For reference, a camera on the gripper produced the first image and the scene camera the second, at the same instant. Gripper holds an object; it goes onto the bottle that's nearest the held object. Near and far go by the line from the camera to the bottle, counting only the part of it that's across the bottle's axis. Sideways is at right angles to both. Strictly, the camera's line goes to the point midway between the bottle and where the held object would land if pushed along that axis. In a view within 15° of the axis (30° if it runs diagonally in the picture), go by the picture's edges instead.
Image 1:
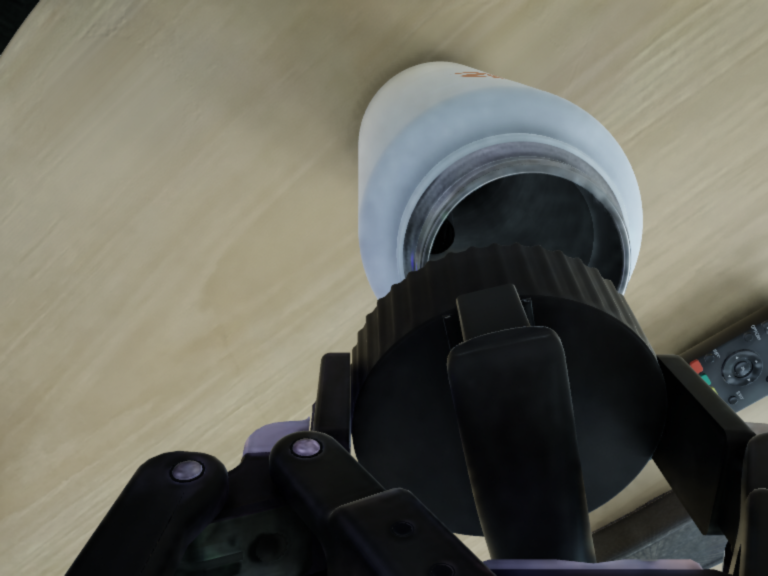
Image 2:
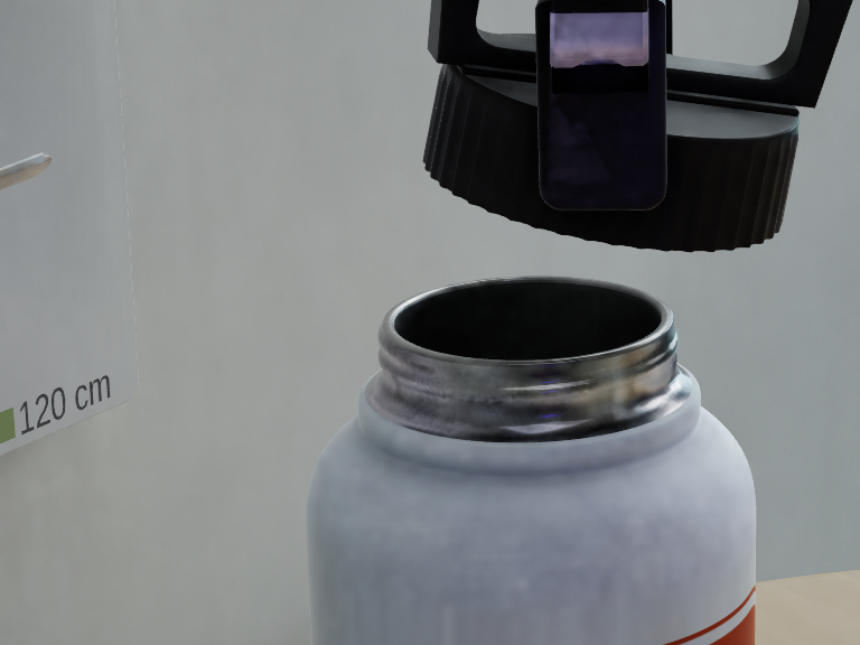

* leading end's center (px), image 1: (493, 369)
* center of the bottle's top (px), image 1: (526, 270)
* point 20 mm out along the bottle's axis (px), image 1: (544, 296)
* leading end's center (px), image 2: (601, 191)
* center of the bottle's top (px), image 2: (527, 316)
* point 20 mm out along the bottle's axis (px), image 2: (525, 218)
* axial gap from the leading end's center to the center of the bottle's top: 28.8 mm
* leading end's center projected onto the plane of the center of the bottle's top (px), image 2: (603, 336)
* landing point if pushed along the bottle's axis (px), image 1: (475, 323)
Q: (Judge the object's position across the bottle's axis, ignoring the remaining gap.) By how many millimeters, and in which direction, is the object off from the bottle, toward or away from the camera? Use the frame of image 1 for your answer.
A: 6.9 mm away from the camera
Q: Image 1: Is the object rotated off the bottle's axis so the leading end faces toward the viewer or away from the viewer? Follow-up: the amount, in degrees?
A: 9.5° toward
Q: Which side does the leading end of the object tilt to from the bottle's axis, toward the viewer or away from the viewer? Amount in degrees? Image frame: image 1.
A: 9.5° toward
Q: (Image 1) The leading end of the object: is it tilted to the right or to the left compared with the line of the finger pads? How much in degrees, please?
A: 0.2° left
